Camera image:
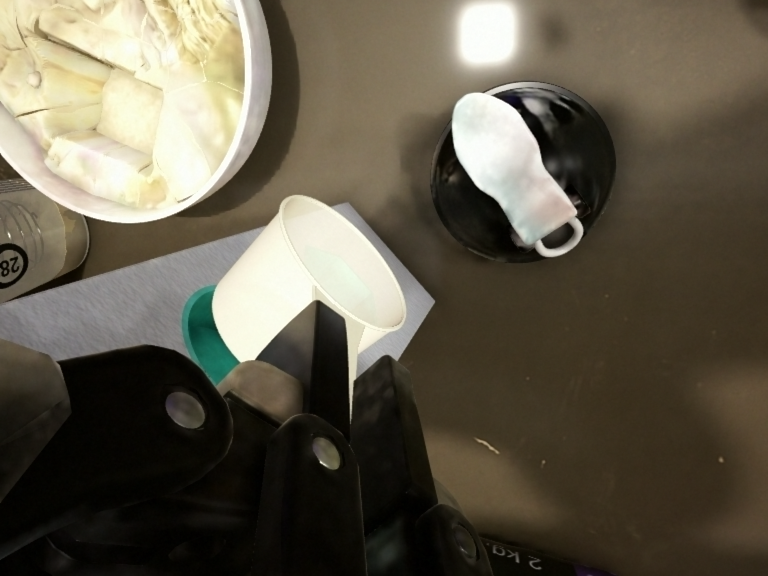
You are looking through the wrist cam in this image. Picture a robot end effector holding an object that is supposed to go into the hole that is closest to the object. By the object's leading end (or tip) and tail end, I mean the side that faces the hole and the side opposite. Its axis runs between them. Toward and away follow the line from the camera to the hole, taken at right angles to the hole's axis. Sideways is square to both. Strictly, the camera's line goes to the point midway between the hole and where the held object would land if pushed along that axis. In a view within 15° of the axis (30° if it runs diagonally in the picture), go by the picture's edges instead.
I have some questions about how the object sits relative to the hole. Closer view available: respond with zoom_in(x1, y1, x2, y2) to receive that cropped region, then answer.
zoom_in(110, 180, 410, 480)
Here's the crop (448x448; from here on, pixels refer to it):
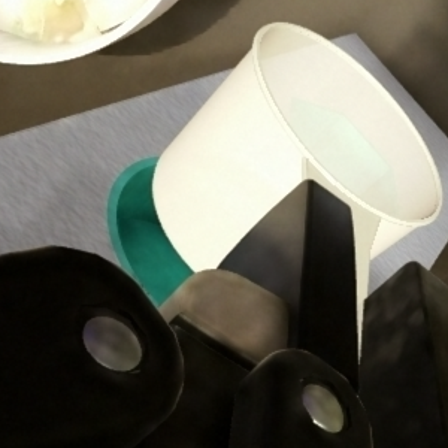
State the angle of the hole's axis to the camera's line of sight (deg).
52.6°
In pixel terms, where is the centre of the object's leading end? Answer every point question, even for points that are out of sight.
(239, 227)
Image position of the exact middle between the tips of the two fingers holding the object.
(333, 277)
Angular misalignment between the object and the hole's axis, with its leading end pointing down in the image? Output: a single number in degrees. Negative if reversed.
-0.7
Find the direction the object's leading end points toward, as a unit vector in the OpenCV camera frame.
[-0.71, 0.60, 0.37]
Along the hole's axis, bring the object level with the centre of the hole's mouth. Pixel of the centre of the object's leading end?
(220, 245)
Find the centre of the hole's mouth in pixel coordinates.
(217, 250)
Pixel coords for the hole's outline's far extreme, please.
(261, 208)
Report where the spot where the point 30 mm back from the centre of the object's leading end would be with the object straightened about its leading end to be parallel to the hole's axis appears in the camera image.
(331, 140)
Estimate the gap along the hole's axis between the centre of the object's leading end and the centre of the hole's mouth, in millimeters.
7 mm
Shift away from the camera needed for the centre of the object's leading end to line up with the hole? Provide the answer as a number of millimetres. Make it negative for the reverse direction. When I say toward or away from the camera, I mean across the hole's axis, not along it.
-2
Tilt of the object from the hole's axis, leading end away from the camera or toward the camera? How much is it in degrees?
toward, 0.8°
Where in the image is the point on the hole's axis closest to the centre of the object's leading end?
(236, 231)
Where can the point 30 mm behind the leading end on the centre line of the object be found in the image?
(333, 140)
